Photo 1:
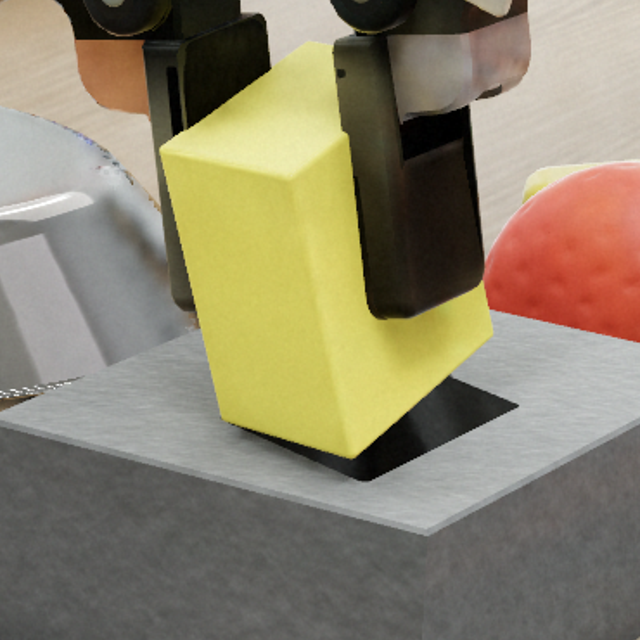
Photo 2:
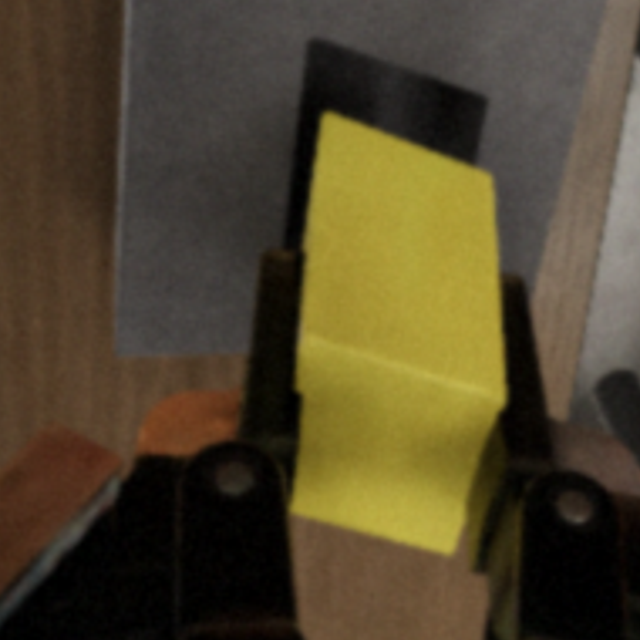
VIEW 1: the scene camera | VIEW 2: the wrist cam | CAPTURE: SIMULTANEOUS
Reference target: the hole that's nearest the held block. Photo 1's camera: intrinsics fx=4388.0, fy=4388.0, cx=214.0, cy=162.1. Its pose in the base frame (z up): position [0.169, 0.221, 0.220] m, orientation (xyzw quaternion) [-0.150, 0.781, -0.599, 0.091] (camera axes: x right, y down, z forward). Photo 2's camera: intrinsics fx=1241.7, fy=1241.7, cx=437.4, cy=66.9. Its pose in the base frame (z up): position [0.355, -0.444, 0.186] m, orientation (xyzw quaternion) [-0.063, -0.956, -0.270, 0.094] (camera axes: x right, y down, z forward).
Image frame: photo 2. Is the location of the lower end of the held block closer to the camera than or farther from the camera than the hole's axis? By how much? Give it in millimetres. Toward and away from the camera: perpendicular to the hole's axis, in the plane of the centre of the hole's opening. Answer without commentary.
5.1 mm farther
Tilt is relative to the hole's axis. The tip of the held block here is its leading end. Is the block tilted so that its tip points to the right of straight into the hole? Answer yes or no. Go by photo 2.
yes
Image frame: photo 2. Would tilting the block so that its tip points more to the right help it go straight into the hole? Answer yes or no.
no
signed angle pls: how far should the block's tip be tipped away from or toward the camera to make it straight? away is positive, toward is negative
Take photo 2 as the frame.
+7.0°
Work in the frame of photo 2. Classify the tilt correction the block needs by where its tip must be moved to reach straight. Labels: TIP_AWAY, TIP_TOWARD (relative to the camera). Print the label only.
TIP_AWAY
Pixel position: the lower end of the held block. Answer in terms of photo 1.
(359, 379)
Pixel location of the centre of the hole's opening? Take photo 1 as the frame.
(371, 412)
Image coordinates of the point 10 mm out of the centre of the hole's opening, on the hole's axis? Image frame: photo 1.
(374, 342)
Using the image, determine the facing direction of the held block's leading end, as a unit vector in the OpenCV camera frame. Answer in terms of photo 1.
[0.21, 0.92, 0.32]
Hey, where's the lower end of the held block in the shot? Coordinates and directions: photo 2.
(391, 230)
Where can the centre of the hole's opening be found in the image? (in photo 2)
(383, 180)
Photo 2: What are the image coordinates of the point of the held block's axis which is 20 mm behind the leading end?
(388, 333)
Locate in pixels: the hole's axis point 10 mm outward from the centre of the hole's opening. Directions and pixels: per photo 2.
(394, 218)
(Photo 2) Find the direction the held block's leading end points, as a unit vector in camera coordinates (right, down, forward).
[-0.01, -0.65, 0.76]
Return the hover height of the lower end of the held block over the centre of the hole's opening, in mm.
6.2
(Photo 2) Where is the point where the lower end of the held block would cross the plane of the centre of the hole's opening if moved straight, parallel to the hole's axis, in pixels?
(384, 206)
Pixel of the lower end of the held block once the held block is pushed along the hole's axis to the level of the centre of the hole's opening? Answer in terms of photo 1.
(357, 422)
